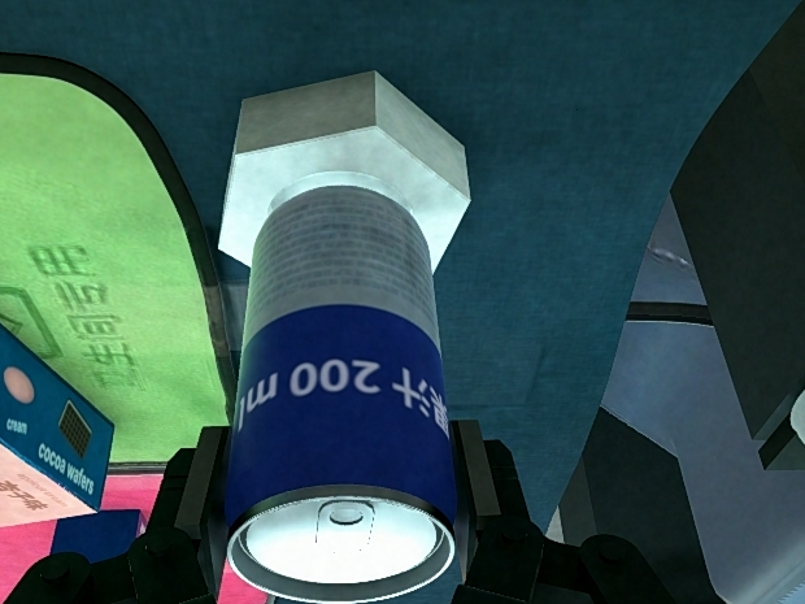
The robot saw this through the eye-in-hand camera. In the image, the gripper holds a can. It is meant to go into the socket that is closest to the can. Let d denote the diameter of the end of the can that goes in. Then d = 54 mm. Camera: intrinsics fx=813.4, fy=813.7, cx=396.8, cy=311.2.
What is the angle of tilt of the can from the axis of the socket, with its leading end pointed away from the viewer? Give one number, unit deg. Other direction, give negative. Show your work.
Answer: Leading end at [342, 243]
50 mm back along its center line: [341, 368]
If it were straight, that would be at [340, 379]
The difference has a component of 10.4 px toward the viewer
At about 2.01 px/mm, that's 10.4 / 2.01 = 5.2 mm
Its back end leans asin(5.2 / 50) = 6° that way, so its leading end points away from the viewer
Answer: +6

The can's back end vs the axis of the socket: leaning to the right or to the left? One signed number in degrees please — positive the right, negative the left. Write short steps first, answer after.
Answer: Leading end at [342, 243]
50 mm back along its center line: [341, 368]
If it were straight, that would be at [340, 379]
The difference has a component of 1.1 px to the right
At about 3.69 px/mm, that's 1.1 / 3.69 = 0.3 mm
Its back end leans asin(0.3 / 50) = 0° that way
Answer: 0

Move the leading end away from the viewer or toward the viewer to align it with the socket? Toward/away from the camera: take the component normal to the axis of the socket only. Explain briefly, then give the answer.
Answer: Leading end at [342, 243], socket at [340, 226]
Gap along the axis ≈ 34.5 mm
Pushed straight in, it lands at [343, 167]
Its miss has a component of 59.4 px toward the viewer
Scale that way ≈ 2.04 px/mm
Offset = 59.4 / 2.04 = 29.1 mm
Answer: away
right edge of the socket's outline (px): [415, 227]
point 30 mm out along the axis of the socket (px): [340, 290]
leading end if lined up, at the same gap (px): [340, 301]
